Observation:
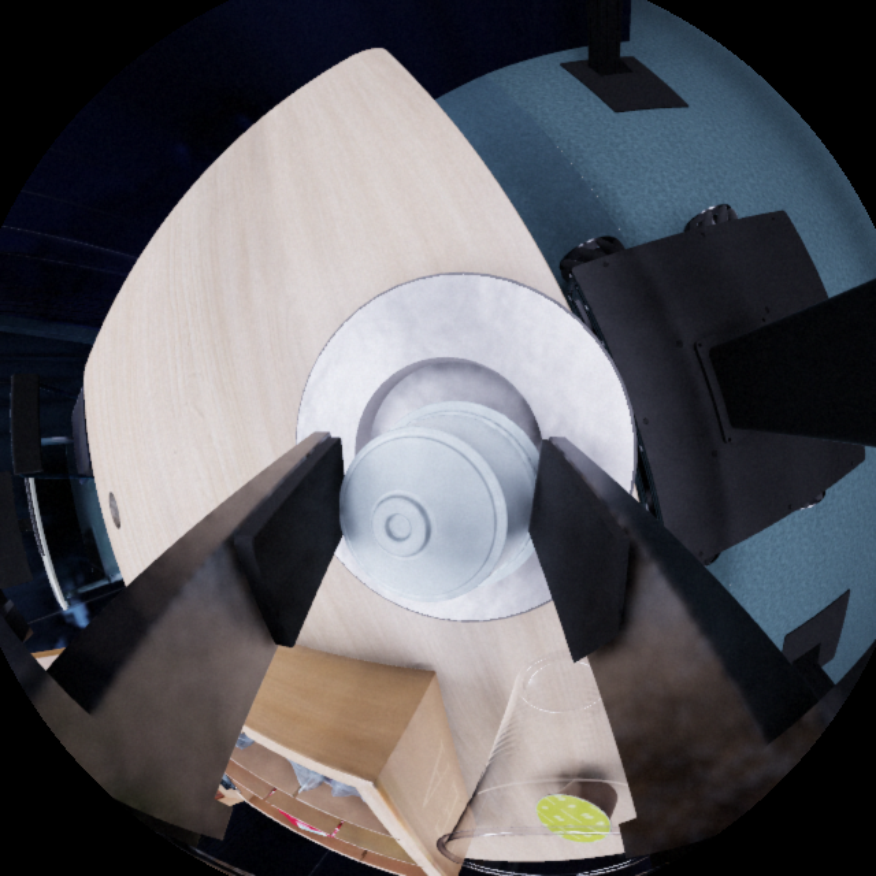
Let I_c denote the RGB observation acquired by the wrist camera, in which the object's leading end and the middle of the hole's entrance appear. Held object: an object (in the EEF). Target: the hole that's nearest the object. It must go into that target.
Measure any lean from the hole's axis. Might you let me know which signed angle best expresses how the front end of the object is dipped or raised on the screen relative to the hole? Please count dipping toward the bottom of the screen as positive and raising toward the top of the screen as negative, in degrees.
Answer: +5°

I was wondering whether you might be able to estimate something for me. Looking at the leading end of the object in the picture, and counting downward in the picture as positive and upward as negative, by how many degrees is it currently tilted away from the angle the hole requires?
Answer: +5°

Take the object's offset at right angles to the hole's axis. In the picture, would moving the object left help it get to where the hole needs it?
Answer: Yes

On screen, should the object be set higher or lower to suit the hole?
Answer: higher
